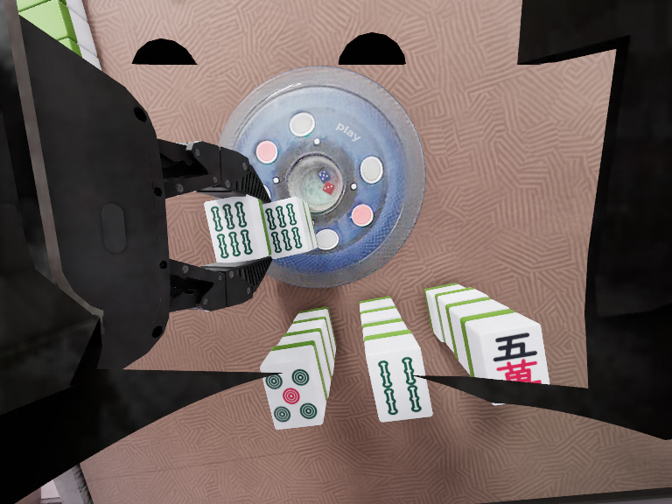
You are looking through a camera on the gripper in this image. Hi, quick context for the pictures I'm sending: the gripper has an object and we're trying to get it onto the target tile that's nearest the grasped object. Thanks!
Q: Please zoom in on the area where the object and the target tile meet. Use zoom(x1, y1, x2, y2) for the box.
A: zoom(150, 130, 370, 350)
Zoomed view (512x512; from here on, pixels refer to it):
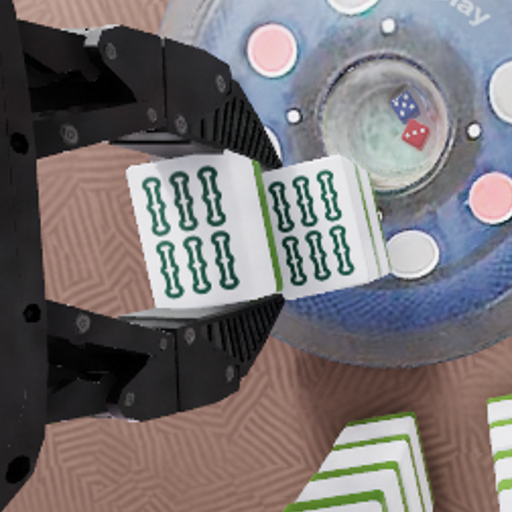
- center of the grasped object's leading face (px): (228, 233)
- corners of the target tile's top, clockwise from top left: (251, 174), (341, 152), (371, 283), (282, 301)
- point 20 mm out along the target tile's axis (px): (291, 227)

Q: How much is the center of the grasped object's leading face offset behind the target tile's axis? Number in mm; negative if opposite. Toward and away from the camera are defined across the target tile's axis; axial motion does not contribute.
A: 31.4
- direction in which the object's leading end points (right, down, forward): [0.06, -0.10, 0.99]

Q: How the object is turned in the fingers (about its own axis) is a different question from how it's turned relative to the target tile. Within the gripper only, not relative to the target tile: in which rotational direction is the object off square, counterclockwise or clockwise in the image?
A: Counterclockwise

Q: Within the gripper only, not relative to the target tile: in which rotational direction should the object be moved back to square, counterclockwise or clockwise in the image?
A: Clockwise

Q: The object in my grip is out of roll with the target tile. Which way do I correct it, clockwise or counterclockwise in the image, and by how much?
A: Counterclockwise, by 3°.
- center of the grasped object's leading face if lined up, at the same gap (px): (308, 228)
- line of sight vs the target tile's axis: 19°

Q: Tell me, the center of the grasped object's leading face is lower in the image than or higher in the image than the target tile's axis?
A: lower

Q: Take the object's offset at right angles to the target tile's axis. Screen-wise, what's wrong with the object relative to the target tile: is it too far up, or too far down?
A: It's too far down on the screen.
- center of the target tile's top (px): (311, 228)
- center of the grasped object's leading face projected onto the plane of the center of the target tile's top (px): (232, 233)
